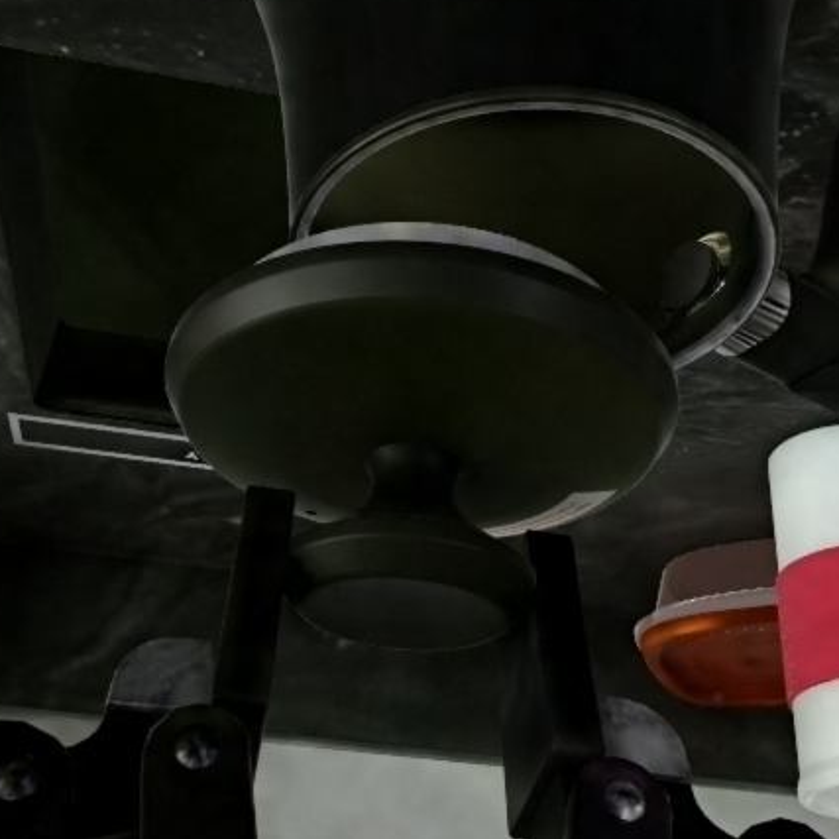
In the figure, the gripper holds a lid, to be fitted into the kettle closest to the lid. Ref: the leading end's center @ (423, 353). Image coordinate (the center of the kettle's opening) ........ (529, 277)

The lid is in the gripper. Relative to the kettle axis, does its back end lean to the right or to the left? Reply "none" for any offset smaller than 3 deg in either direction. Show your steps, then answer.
Leading end at (423, 353)
30 mm back along its center line: (410, 518)
If it were straight, that would be at (415, 517)
The difference has a component of 5.0 px to the left
At about 6.59 px/mm, that's 5.0 / 6.59 = 0.8 mm
Its back end leans asin(0.8 / 30) = 2° that way, so its leading end points to the right
=> none

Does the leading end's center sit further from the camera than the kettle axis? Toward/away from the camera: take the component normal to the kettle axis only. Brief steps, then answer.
Leading end at (423, 353), kettle at (529, 277)
Gap along the axis ≈ 11.0 mm
Pushed straight in, it lands at (426, 300)
Its miss has a component of 24.4 px further from the camera
Scale that way ≈ 3.53 px/mm
Offset = 24.4 / 3.53 = 6.9 mm
=> Yes

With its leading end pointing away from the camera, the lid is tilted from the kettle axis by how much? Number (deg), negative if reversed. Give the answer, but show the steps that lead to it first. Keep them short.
If it were straight, the lid would be seen about 56° from end-on
It's seen about 57° from end-on
Its back end leans 57 - 56 = 1° further from the camera, so its leading end points nearer to the camera
=> -1

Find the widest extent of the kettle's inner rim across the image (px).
461 px

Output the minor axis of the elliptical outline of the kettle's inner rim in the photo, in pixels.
285 px

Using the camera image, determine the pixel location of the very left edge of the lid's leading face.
(222, 345)

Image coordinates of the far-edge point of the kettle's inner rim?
(520, 397)

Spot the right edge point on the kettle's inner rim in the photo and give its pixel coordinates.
(760, 280)

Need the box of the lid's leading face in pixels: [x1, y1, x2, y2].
[220, 220, 631, 450]

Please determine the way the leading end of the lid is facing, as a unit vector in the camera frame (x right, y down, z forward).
[0.07, -0.80, 0.60]

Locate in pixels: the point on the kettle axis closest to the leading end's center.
(530, 331)

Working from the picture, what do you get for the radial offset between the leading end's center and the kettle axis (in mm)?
19.0 mm
